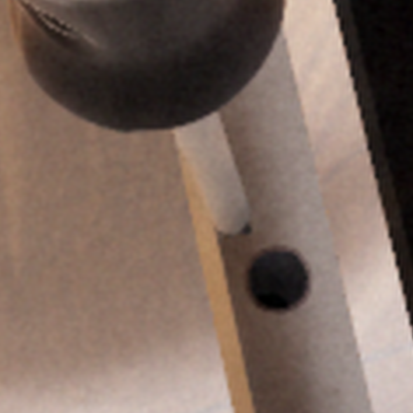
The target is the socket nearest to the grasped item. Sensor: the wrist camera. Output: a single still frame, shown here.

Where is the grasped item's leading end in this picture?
[236, 229]
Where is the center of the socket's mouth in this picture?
[278, 279]
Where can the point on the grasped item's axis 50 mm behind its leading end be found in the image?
[205, 146]
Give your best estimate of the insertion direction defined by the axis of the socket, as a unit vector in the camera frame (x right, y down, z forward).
[-0.08, 0.33, 0.94]
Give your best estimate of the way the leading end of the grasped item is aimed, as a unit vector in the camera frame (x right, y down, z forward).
[0.04, 0.30, 0.95]
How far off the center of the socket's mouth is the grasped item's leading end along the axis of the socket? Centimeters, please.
Unclear when looking along the axis: probably 0 to 1.9 cm. A look from the side would settle it.
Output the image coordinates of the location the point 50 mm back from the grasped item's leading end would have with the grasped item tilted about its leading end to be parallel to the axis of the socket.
[253, 134]
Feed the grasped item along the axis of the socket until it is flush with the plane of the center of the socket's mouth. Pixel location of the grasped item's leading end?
[233, 244]
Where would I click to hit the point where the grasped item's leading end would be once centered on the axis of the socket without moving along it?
[282, 265]
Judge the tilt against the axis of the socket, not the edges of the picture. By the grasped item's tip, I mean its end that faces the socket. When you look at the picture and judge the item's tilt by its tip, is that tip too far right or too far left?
The tip is too far right.
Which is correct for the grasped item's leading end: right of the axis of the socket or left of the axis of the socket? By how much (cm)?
Left, 0.7 cm
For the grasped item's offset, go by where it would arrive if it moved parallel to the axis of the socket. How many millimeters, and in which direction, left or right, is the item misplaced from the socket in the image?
7 mm, left
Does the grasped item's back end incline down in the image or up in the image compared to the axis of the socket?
Down
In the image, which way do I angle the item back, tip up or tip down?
Tip down
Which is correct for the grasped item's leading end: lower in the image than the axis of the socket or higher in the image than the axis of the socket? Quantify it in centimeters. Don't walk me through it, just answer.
Higher, 0.5 cm
